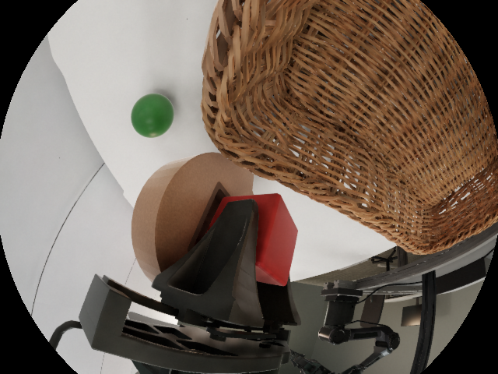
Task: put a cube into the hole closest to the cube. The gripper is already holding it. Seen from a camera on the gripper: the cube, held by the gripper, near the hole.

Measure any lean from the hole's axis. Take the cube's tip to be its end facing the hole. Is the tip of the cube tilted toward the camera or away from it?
away
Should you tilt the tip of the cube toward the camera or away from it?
toward
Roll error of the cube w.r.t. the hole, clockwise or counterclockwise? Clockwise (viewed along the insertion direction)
Clockwise
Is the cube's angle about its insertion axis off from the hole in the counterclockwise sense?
No.
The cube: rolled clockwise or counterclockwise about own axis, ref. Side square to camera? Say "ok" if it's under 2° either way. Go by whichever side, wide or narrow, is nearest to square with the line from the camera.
Clockwise
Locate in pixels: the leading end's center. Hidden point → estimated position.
x=227, y=238
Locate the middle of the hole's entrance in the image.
x=224, y=232
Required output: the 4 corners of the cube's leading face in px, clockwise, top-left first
x=222, y=196, x=249, y=228, x=232, y=275, x=195, y=251
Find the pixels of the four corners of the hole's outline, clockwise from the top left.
x=219, y=187, x=245, y=220, x=229, y=270, x=192, y=248
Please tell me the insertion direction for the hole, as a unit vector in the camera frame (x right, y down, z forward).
[-0.88, 0.05, 0.47]
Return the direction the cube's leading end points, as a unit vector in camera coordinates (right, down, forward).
[-0.84, 0.09, 0.53]
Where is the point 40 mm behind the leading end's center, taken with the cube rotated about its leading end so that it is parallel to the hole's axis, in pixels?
x=273, y=243
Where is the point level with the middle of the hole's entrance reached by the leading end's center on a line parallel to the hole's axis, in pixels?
x=223, y=237
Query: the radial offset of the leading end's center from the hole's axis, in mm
5 mm
